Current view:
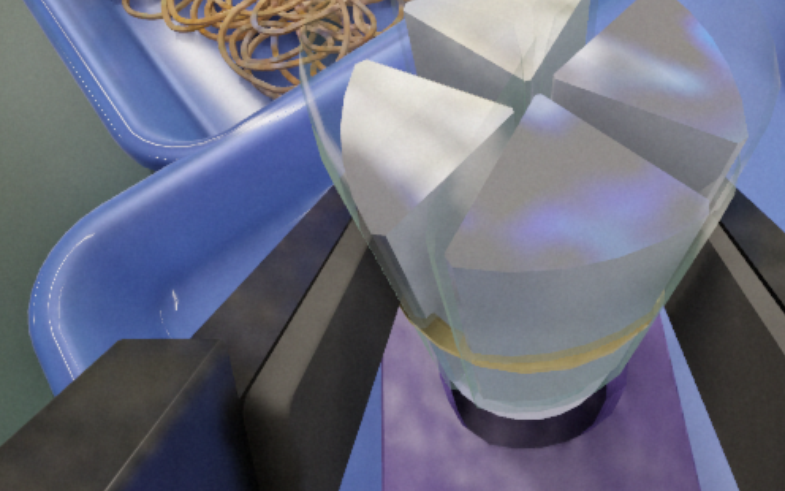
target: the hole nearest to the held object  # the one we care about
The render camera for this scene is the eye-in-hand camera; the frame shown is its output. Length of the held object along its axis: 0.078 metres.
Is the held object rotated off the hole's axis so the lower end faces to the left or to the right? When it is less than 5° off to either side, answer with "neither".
neither

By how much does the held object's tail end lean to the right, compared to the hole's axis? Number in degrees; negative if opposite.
-1.0

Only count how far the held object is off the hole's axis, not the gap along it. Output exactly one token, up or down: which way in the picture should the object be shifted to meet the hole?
down

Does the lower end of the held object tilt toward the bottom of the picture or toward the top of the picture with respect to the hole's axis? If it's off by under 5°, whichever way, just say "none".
down

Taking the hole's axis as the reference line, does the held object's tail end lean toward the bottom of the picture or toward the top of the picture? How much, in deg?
6.7° up

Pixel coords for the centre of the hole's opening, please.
(531, 342)

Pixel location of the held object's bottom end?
(526, 323)

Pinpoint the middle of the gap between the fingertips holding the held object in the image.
(529, 216)

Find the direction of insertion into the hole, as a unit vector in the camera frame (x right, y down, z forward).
[-0.01, 0.46, 0.89]

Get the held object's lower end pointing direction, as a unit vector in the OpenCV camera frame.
[0.01, 0.56, 0.83]

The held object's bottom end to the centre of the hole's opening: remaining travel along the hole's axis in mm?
Can't tell exactly from nearly end-on: about 2 to 16 mm. A look from the side would settle it.
